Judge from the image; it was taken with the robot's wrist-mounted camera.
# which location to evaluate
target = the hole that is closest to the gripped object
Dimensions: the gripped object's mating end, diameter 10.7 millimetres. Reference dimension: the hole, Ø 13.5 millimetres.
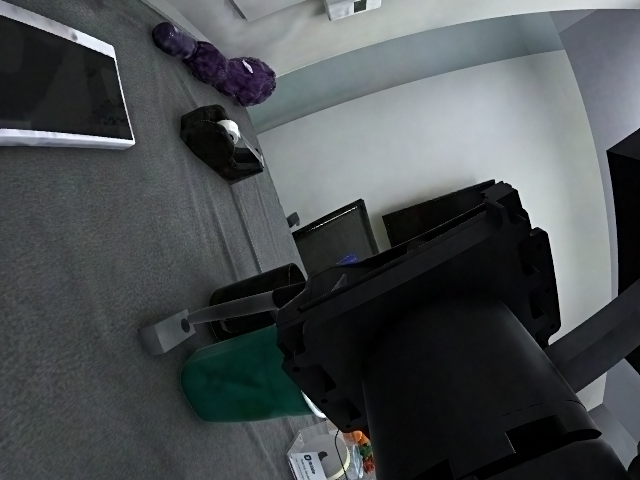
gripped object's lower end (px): (190, 319)
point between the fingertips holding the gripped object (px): (323, 278)
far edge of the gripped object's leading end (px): (194, 318)
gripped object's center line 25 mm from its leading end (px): (206, 314)
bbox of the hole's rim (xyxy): [180, 318, 189, 332]
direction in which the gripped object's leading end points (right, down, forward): [-0.81, 0.31, 0.50]
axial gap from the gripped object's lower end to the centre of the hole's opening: 10.3 mm
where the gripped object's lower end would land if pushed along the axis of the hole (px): (181, 321)

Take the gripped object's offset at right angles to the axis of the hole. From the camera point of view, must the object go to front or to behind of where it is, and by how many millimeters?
To behind, 4.2 mm

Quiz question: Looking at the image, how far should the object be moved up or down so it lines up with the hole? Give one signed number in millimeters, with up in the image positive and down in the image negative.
-4.5 mm

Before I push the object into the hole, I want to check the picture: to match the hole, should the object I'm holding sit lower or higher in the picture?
lower

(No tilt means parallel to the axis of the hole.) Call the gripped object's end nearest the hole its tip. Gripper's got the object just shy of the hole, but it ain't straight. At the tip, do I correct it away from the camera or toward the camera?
Toward

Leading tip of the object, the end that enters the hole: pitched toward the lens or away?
Away
